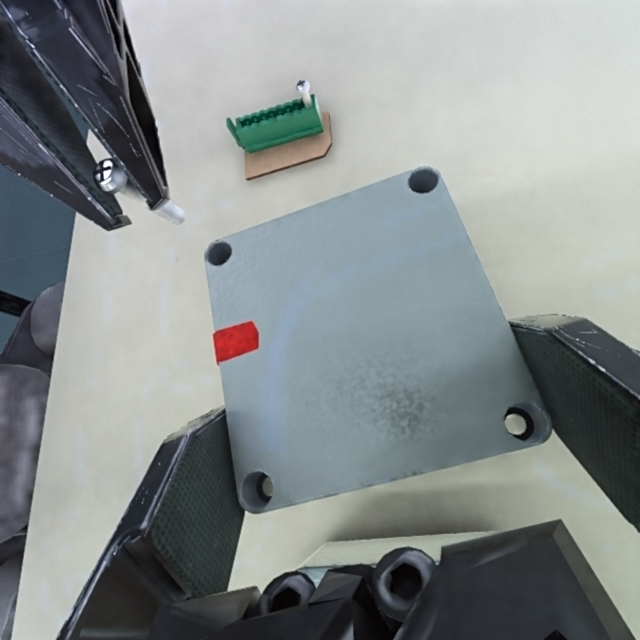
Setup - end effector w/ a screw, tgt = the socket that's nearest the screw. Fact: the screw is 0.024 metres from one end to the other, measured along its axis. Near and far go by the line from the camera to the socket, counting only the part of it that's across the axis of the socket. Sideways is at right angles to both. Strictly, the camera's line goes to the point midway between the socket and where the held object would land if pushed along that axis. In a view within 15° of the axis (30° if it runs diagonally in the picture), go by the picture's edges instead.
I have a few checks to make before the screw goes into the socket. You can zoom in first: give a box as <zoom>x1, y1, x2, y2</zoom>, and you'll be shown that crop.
<zoom>20, 90, 250, 320</zoom>
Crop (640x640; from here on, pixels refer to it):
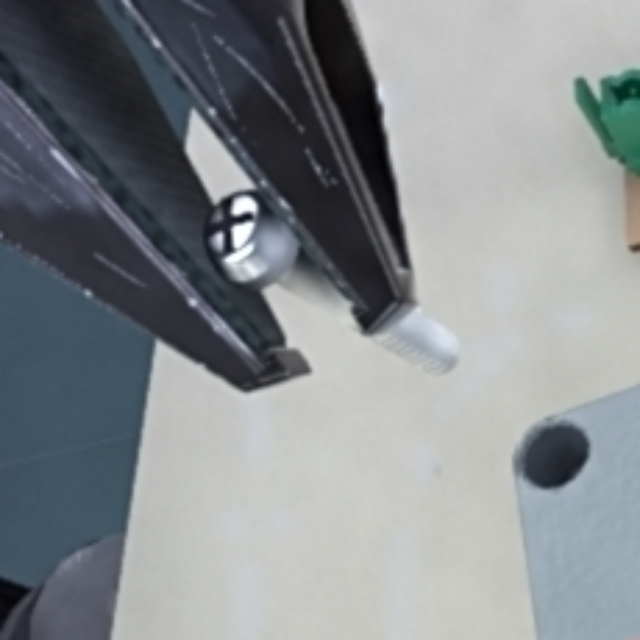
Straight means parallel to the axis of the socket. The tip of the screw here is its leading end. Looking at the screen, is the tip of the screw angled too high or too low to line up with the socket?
Too high
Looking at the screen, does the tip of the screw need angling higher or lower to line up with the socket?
Lower
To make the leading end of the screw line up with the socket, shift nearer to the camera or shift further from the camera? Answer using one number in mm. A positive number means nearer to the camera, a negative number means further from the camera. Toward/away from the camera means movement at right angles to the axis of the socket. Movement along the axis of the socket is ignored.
-0.5
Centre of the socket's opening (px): (554, 454)
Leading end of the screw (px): (445, 356)
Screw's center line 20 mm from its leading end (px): (272, 251)
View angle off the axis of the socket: 40°
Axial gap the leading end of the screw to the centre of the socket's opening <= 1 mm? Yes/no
No
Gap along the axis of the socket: 20.6 mm
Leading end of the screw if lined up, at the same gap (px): (442, 352)
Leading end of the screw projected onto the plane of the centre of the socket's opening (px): (556, 457)
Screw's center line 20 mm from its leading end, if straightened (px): (286, 211)
